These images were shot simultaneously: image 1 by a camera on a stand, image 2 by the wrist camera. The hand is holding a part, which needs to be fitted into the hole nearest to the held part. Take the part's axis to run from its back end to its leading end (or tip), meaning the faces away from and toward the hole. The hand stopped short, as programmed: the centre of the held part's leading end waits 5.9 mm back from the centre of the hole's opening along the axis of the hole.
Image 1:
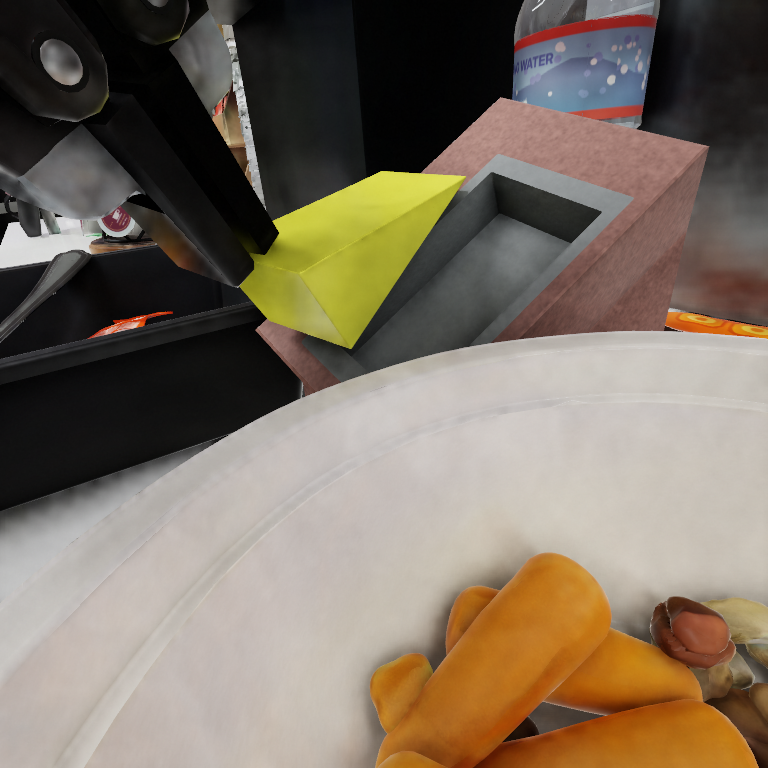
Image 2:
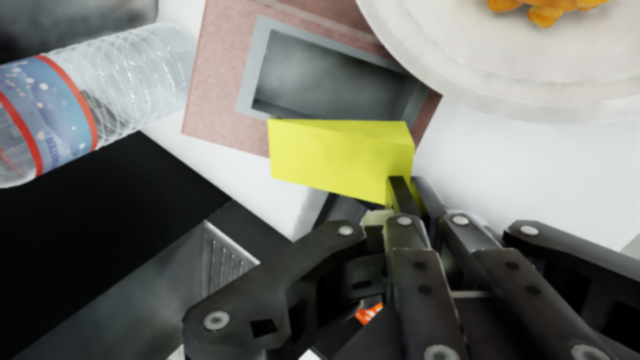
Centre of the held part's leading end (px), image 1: [368, 248]
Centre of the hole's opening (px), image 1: [453, 276]
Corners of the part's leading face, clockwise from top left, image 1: [382, 171], [467, 178], [351, 350], [269, 321]
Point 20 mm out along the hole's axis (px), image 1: [432, 217]
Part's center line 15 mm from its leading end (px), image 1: [347, 204]
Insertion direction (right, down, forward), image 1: [0.36, 0.45, 0.82]
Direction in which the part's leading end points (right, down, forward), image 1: [0.33, 0.50, 0.80]
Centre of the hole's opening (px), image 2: [333, 94]
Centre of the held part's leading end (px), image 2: [335, 150]
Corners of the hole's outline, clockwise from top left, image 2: [271, 28], [419, 79], [386, 150], [250, 108]
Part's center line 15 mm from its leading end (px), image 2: [335, 165]
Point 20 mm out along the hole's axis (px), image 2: [337, 109]
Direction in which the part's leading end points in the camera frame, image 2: [0.02, -0.48, 0.87]
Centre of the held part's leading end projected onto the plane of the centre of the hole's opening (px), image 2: [334, 145]
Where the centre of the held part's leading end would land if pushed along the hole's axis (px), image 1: [376, 263]
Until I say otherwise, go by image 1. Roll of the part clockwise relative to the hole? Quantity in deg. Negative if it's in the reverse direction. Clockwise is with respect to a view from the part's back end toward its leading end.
-18
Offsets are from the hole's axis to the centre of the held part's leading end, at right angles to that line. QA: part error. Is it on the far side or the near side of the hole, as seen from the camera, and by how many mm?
Far side, 17.6 mm
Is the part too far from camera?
Yes
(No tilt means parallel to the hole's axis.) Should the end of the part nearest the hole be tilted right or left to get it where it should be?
right
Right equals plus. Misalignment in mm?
-17.3 mm
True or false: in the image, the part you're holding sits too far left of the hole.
True
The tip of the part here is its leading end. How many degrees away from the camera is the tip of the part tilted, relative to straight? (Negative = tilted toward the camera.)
-2°
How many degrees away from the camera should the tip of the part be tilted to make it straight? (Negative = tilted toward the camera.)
2°
